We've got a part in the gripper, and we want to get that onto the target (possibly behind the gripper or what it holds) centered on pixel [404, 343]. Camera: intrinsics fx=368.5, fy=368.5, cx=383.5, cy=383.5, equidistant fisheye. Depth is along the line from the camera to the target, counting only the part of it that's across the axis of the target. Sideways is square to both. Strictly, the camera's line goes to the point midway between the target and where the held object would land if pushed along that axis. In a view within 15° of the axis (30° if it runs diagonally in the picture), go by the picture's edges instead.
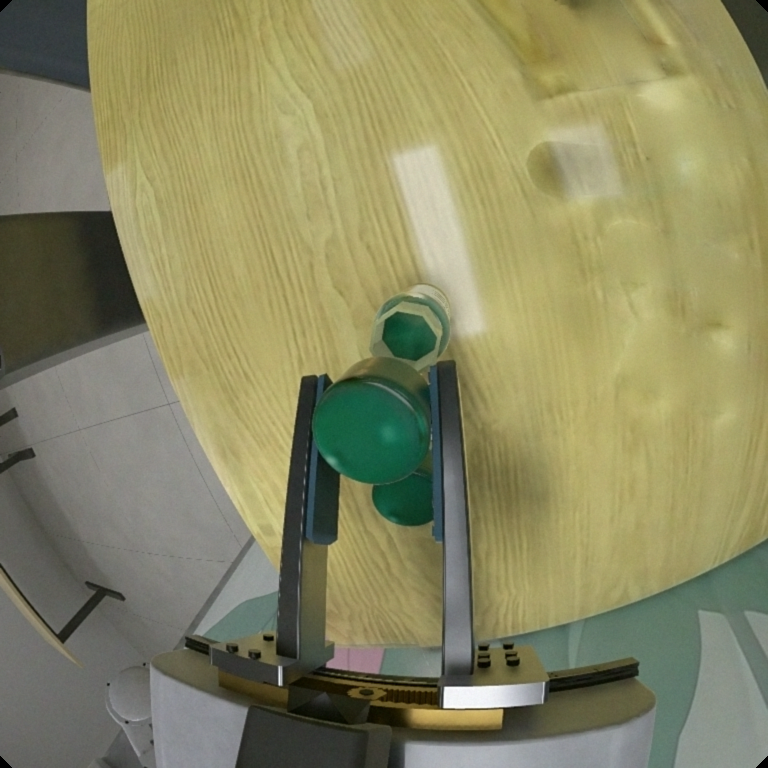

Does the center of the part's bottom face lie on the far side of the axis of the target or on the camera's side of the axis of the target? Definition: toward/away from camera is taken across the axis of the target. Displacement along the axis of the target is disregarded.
Far side
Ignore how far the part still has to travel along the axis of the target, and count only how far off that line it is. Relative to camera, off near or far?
Far
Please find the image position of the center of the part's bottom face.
(383, 405)
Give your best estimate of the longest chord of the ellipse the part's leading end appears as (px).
100 px
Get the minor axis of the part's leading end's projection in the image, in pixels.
91 px
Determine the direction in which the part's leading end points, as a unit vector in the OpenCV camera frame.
[0.18, -0.33, 0.93]
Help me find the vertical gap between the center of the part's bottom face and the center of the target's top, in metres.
0.0252 m
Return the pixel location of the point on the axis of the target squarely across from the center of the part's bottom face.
(395, 360)
